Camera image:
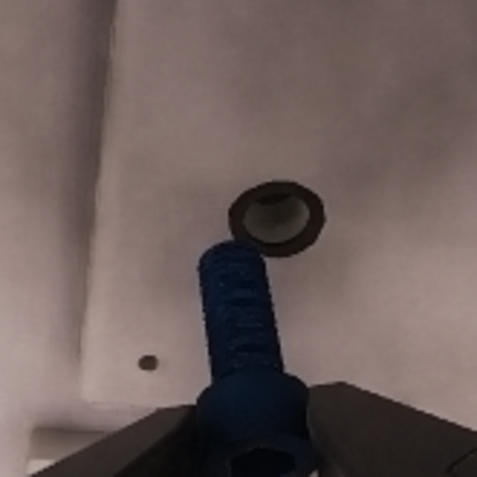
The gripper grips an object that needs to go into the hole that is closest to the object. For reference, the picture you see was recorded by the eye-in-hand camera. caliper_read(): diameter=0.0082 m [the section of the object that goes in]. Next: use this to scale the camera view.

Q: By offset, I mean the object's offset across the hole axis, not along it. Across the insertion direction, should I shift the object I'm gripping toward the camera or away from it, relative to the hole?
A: I should shift it away from the camera.

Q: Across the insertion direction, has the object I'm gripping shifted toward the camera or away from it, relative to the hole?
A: It has shifted toward the camera.

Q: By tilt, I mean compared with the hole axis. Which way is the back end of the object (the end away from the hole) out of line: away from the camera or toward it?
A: Away from the camera

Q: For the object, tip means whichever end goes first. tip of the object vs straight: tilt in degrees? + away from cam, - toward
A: -11°

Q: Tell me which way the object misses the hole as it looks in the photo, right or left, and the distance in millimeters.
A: Left, 6.6 millimeters

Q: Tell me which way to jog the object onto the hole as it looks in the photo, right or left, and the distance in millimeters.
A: Right, 6.6 millimeters

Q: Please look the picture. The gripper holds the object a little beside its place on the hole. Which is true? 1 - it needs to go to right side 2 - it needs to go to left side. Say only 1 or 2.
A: 1

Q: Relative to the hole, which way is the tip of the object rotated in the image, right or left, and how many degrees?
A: Left, 2 degrees
